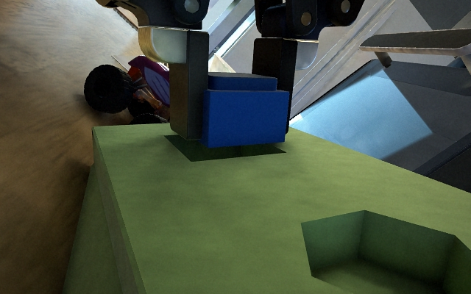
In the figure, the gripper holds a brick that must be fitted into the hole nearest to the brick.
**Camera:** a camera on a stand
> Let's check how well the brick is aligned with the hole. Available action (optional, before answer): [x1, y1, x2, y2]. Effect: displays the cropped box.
[130, 0, 370, 240]
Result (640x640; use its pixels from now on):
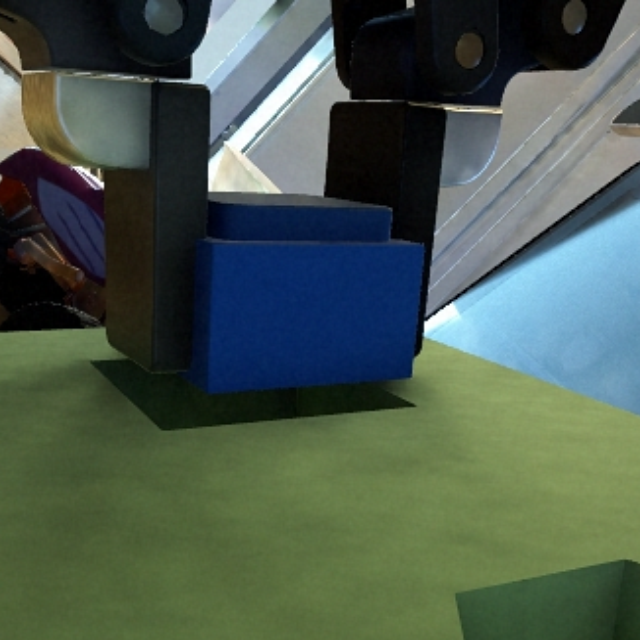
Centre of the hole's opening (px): [243, 382]
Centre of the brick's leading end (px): [263, 359]
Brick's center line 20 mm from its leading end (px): [270, 225]
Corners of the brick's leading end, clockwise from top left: [127, 341], [305, 332], [413, 378], [206, 394]
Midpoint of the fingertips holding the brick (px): [264, 355]
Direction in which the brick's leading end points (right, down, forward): [-0.06, 0.96, 0.26]
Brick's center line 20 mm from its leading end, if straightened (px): [268, 225]
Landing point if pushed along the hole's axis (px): [263, 368]
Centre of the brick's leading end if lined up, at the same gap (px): [243, 372]

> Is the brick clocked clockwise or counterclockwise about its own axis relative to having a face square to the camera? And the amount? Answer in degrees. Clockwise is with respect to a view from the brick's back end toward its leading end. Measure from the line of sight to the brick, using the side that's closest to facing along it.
Counterclockwise, 27°

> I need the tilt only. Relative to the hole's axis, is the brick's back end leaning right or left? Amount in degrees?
Right, 1°

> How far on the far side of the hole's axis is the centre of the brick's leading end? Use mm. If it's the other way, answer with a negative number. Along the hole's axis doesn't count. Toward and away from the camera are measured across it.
+8.6

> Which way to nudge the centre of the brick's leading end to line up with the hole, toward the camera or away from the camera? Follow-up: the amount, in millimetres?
Toward, 8.6 mm

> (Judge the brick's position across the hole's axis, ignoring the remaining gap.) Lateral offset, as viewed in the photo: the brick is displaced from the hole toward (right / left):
Right

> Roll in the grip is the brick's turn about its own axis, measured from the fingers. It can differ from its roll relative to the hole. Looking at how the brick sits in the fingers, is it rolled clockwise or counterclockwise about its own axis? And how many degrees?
0°
